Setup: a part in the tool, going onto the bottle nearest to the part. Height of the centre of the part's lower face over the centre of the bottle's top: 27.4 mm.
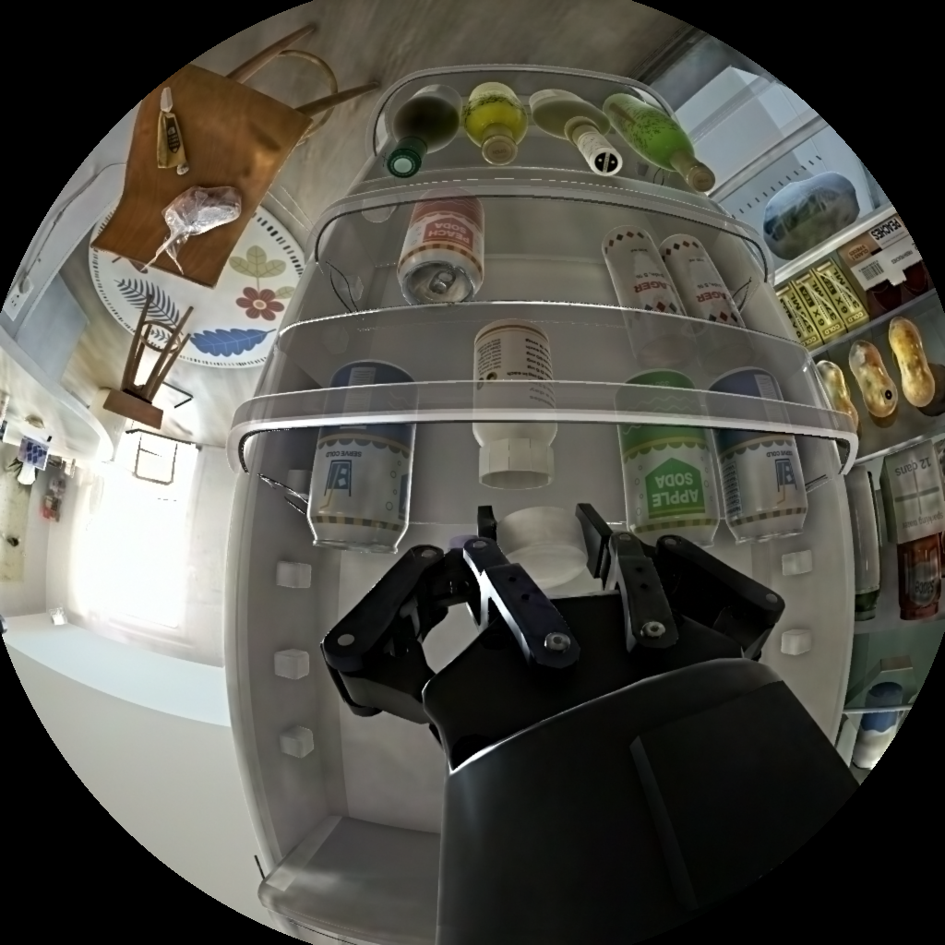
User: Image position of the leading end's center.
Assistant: (536, 535)
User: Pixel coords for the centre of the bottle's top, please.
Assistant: (516, 480)
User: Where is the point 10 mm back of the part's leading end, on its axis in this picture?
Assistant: (538, 553)
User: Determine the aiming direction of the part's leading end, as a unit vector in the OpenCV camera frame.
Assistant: [-0.01, -0.70, 0.72]
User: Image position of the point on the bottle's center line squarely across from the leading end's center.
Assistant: (516, 535)
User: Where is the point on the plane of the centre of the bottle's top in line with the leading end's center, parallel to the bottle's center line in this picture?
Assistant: (535, 480)
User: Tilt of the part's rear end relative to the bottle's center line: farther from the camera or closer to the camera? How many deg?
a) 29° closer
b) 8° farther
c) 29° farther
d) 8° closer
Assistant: a
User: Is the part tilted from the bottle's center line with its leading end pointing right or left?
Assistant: Left
